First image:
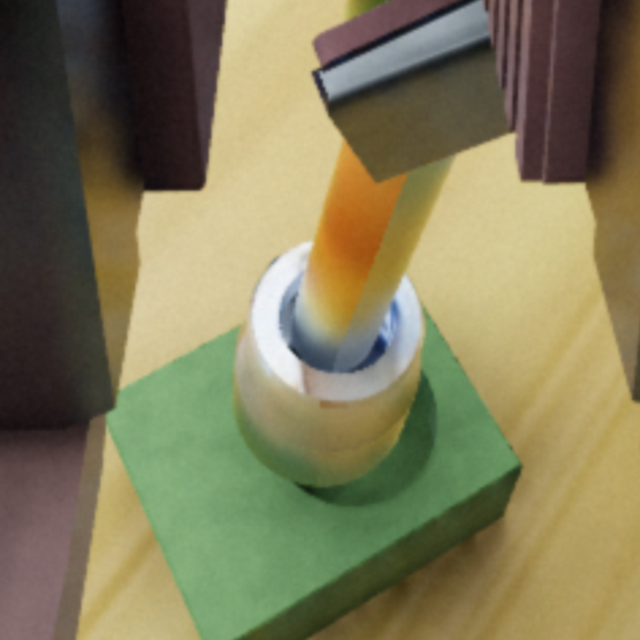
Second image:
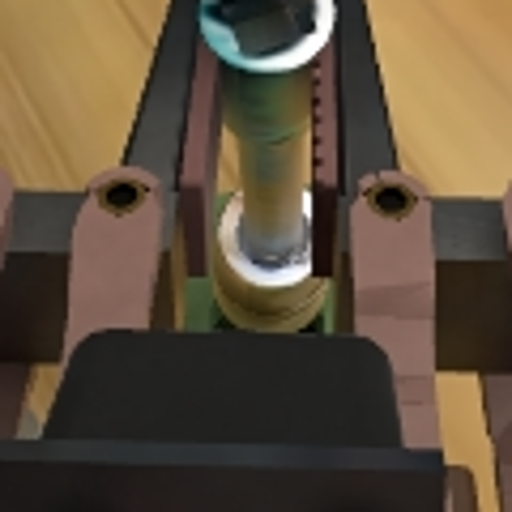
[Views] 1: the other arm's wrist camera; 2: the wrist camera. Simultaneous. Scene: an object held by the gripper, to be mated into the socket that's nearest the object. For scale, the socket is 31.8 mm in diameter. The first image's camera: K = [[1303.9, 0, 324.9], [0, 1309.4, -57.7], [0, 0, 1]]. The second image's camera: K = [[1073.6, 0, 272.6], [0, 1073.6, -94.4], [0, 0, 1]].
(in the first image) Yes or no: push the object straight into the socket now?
No. Tilt the object's top 6 degrees left, pivoting on its lower end. Move the object 5.8 mm right and 1.5 mm to the far side. Then guide it straight in.
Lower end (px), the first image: [319, 397]
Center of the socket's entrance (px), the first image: [351, 415]
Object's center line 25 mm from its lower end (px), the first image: [331, 343]
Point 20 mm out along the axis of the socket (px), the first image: [352, 380]
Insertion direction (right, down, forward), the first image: [0.02, 0.59, 0.80]
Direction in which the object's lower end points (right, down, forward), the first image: [-0.08, 0.62, 0.78]
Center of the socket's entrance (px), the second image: [266, 324]
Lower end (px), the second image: [270, 278]
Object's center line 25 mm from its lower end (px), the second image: [272, 247]
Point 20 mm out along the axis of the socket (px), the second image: [268, 295]
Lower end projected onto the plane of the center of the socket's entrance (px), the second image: [268, 303]
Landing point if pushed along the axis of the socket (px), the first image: [321, 425]
